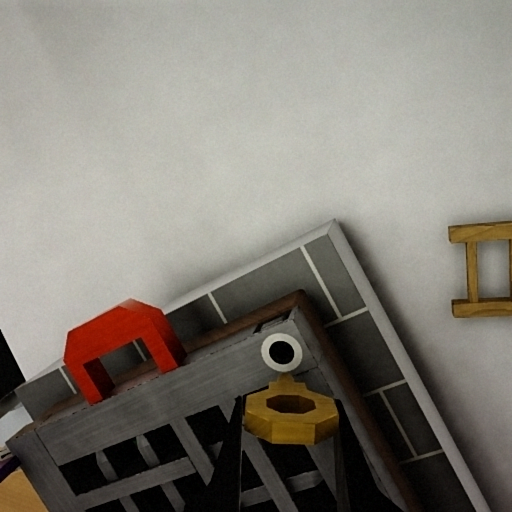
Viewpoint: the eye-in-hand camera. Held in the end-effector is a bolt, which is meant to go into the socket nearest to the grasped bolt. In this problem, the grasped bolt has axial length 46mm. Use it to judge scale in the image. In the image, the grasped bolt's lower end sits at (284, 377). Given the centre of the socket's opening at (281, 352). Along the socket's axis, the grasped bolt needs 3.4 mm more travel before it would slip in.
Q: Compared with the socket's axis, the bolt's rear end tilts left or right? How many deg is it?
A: 9° right

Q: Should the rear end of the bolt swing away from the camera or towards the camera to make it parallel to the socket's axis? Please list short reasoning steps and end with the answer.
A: Leading end at (284, 377)
30 mm back along its center line: (289, 410)
If it were straight, that would be at (266, 427)
The difference has a component of 22.2 px towards the camera
At about 2.89 px/mm, that's 22.2 / 2.89 = 7.7 mm
Its rear end leans asin(7.7 / 30) = 15° that way, so its leading end points away from the camera
Final answer: away

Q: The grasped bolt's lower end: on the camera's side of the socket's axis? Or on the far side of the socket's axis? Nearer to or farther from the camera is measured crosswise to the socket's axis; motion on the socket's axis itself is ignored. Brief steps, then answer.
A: Leading end at (284, 377), socket at (281, 352)
Gap along the axis ≈ 3.4 mm
Pushed straight in, it lands at (286, 373)
Its miss has a component of 16.8 px away from the camera
Scale that way ≈ 2.45 px/mm
Offset = 16.8 / 2.45 = 6.9 mm
Final answer: far side

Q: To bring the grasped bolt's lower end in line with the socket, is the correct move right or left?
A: left

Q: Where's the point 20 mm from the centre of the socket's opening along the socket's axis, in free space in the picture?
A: (269, 379)

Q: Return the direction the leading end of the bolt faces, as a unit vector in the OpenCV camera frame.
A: [0.01, -0.06, 1.00]
